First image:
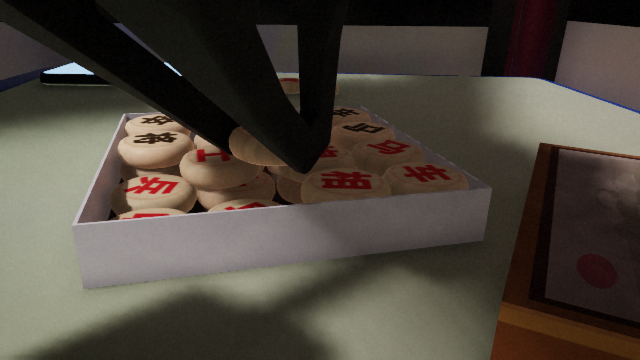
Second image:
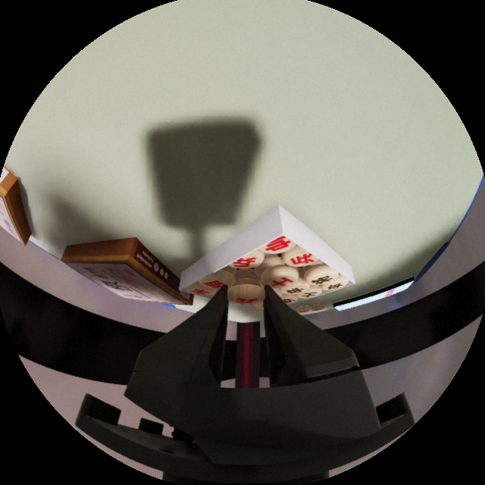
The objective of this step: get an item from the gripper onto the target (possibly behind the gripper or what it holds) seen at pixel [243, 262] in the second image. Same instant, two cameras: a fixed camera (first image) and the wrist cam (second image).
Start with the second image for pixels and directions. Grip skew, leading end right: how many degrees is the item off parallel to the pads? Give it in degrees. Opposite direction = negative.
-0.1

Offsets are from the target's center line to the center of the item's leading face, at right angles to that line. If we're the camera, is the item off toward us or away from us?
away from us
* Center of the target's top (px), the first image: (248, 213)
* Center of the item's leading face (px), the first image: (274, 155)
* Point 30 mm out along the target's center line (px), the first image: (244, 110)
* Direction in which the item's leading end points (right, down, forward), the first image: [-0.04, 0.94, 0.34]
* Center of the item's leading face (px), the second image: (246, 289)
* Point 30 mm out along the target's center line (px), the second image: (242, 309)
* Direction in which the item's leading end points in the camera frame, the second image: [0.01, -0.85, 0.53]
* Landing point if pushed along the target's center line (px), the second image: (246, 271)
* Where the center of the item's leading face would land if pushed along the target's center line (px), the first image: (274, 195)
